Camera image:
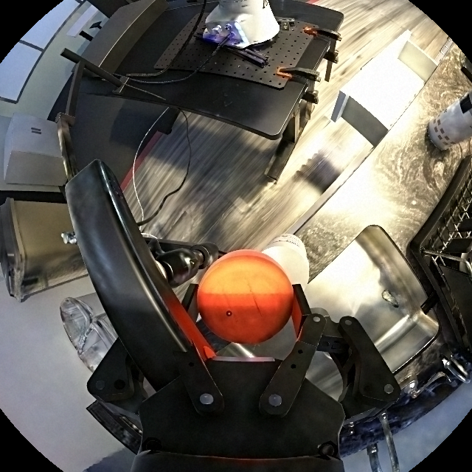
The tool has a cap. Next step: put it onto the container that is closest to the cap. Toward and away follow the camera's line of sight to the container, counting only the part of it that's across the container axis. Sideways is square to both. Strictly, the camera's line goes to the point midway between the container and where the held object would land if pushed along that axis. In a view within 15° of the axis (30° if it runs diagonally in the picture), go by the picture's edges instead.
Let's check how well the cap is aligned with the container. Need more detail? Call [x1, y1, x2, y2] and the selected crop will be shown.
[180, 170, 330, 320]
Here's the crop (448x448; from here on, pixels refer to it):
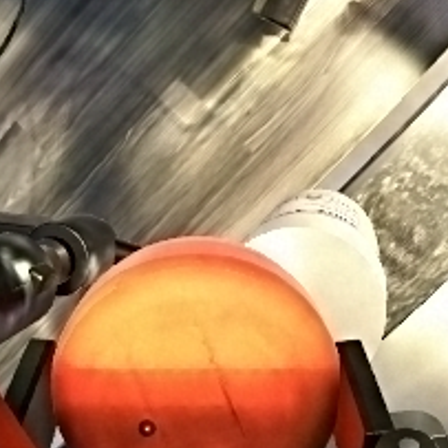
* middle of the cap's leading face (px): (197, 359)
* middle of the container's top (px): (298, 315)
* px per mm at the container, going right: 2.7
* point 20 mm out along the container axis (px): (293, 331)
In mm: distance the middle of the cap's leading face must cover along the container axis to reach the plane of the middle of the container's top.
Can't tell exactly at this size: roughly 40 to 63 mm. A closer look would settle it.
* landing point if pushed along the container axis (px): (233, 307)
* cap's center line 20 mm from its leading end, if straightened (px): (179, 385)
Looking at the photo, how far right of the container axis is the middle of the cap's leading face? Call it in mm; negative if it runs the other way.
-23.3
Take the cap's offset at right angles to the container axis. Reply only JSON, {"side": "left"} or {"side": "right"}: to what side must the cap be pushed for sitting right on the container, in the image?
{"side": "right"}
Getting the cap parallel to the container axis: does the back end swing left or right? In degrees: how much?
left, 12°
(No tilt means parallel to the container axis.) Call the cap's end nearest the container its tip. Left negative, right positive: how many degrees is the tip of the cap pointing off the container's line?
-12°
